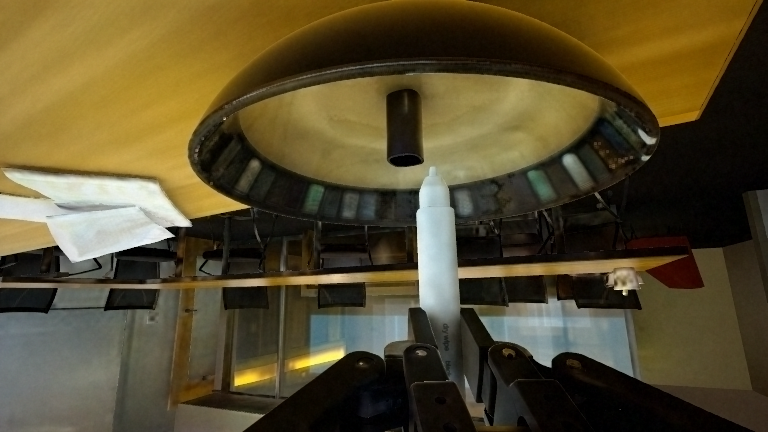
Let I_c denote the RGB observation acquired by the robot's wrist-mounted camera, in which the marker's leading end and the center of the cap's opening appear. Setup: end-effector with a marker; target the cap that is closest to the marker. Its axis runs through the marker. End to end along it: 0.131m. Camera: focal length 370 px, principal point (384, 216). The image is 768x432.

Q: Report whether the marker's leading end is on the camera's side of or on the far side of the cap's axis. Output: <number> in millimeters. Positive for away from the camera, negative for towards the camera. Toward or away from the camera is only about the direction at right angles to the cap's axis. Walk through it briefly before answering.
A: Leading end at (432, 166), cap at (405, 160)
Gap along the axis ≈ 2.5 mm
Pushed straight in, it lands at (432, 162)
Its miss has a component of 3.0 px away from the camera
Scale that way ≈ 0.69 px/mm
Offset = 3.0 / 0.69 = 4.3 mm
So: +4.3
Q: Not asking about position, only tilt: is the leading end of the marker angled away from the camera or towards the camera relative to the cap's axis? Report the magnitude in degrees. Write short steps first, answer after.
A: If it were straight, the marker would be seen about 70° from end-on
It's seen about 63° from end-on
Its back end leans 70 - 63 = 7° towards the camera, so its leading end points away from the camera
So: 7 deg away
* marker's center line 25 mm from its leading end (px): (435, 212)
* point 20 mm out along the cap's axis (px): (406, 198)
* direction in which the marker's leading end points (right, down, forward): [0.00, -0.94, 0.34]
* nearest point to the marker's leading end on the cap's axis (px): (405, 165)
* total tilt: 7 deg
